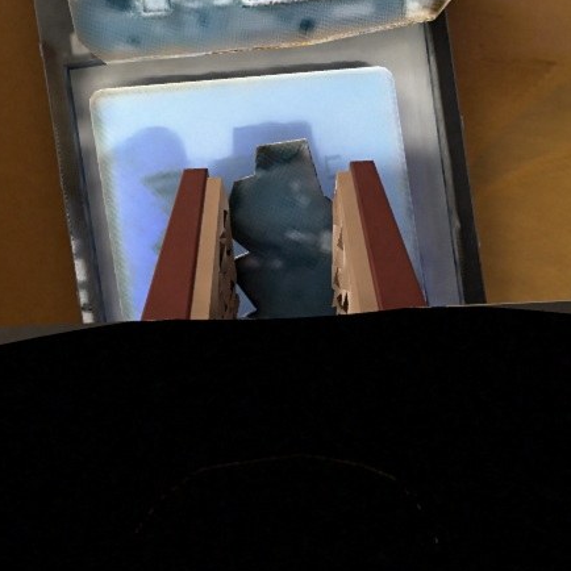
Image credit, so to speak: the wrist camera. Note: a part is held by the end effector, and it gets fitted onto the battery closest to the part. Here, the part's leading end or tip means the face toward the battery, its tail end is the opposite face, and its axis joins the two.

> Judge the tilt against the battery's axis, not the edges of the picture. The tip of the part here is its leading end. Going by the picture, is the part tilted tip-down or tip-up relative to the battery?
tip-up
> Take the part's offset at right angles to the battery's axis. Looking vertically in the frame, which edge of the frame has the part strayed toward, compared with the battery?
The bottom edge
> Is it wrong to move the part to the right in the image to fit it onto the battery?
Yes
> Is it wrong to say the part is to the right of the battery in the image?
No
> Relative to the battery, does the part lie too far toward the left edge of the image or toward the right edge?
It lies too far toward the right edge.
